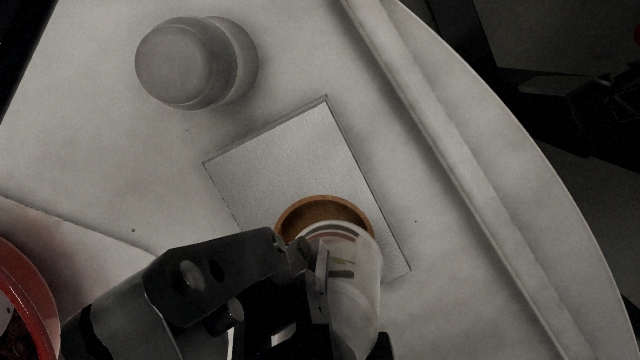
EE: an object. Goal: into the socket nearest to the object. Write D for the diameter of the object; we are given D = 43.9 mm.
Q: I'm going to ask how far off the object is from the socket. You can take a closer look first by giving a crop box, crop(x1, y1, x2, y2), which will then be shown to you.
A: crop(240, 150, 440, 350)
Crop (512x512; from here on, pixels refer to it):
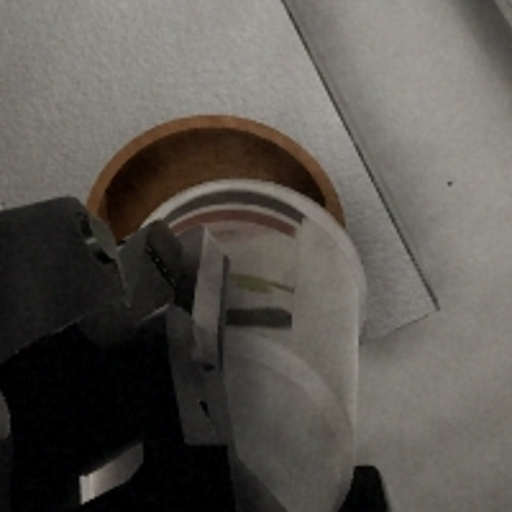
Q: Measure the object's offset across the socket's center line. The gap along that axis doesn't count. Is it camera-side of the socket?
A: No.
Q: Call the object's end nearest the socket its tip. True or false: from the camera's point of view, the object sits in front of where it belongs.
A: False
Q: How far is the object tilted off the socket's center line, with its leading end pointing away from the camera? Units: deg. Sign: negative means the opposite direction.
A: -3
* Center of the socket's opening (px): (213, 241)
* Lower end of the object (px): (243, 289)
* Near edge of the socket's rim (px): (216, 127)
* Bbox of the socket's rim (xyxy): [93, 127, 333, 351]
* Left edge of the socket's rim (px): (93, 238)
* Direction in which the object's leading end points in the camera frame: [0.11, -0.29, 0.95]
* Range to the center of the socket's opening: 23.4 cm
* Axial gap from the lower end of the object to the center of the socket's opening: 9 mm
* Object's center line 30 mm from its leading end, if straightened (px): (244, 369)
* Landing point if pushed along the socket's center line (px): (243, 269)
